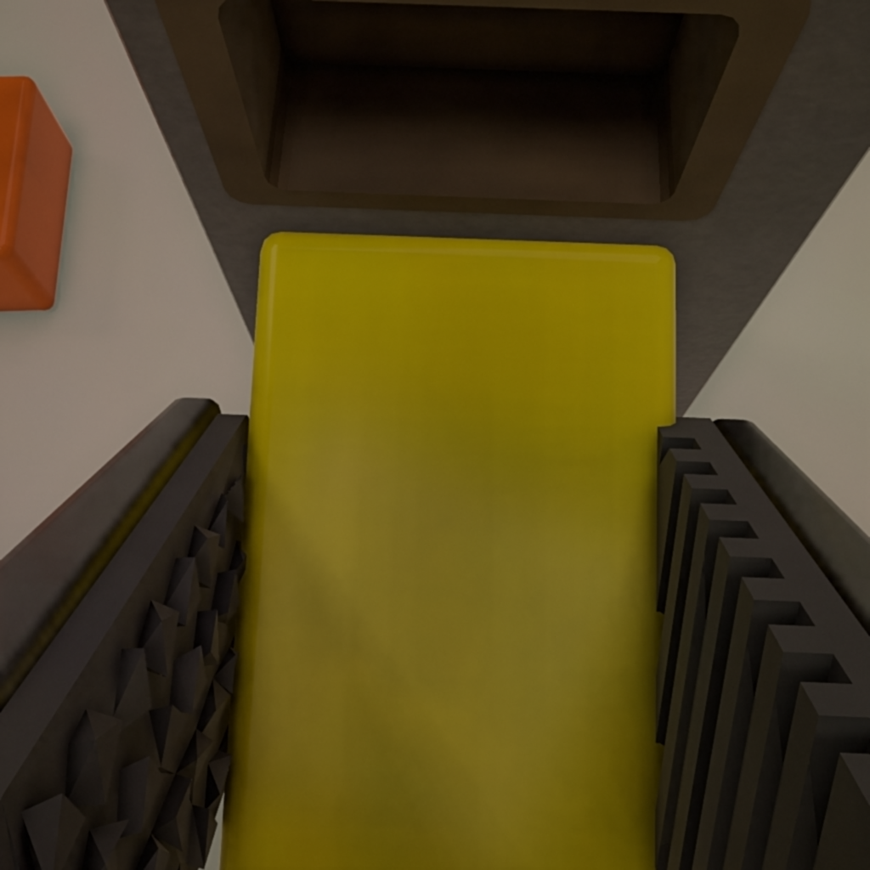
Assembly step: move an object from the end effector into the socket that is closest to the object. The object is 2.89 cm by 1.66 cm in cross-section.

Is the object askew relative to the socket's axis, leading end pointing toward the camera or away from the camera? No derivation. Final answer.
Toward
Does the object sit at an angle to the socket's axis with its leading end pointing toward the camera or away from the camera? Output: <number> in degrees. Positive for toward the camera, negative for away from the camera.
11
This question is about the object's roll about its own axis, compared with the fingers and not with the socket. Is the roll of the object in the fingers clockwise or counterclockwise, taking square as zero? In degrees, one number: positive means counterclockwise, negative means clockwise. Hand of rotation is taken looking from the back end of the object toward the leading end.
-1
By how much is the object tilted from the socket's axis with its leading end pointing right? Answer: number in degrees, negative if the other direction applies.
0
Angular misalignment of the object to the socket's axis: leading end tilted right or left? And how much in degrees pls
0°
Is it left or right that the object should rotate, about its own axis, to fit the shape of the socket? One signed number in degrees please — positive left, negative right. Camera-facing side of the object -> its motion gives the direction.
1
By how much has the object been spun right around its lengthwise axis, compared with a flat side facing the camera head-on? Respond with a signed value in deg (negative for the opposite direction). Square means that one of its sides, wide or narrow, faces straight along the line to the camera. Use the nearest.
1
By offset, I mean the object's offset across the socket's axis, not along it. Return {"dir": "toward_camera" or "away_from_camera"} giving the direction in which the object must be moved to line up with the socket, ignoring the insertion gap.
{"dir": "toward_camera"}
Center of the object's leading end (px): [465, 271]
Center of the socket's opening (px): [472, 115]
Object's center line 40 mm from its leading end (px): [446, 816]
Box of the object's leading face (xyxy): [258, 224, 680, 308]
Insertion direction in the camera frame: [0.05, -0.94, 0.34]
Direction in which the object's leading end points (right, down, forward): [0.04, -0.99, 0.15]
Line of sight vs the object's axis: 72°
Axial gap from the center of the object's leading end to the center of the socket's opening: 0.0067 m
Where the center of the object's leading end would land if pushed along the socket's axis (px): [468, 197]
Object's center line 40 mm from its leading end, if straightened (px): [442, 834]
